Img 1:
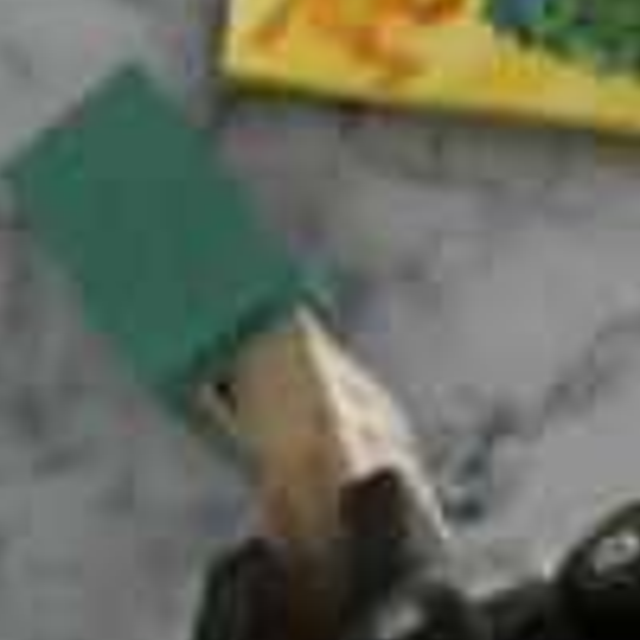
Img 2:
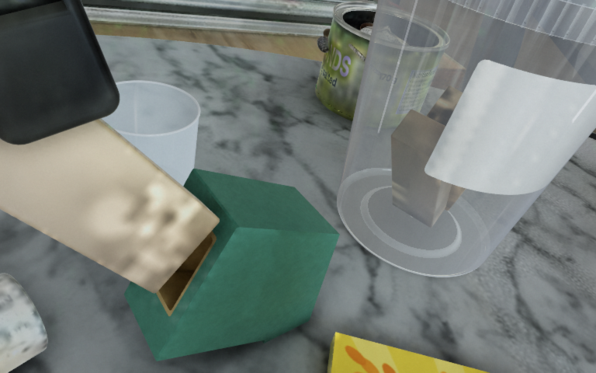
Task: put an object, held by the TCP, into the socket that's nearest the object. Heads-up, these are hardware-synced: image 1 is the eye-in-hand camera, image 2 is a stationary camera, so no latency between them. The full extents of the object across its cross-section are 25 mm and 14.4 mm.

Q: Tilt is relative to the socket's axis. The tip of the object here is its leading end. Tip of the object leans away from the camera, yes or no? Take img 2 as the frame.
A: Yes
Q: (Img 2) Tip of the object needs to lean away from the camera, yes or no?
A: No
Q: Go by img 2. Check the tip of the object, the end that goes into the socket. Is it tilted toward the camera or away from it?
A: Away from it
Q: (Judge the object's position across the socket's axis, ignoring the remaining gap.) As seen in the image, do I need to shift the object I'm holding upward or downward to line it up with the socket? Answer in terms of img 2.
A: downward
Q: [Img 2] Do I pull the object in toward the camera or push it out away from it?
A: Push it out away from the camera, 10 mm.
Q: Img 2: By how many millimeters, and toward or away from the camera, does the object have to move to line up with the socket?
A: 10 mm away from the camera.
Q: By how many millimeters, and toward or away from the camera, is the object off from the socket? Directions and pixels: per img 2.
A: 10 mm toward the camera.
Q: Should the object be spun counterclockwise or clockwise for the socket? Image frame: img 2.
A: Clockwise
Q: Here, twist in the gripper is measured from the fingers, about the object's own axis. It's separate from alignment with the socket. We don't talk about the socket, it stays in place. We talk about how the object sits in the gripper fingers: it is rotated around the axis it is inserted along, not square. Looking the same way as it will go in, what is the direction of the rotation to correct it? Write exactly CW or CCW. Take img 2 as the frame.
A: CW
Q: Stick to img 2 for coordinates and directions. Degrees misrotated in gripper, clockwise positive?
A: -8°
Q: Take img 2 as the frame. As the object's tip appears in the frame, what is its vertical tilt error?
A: Tip tilted down
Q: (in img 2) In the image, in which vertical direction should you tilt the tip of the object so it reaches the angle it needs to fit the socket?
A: Up
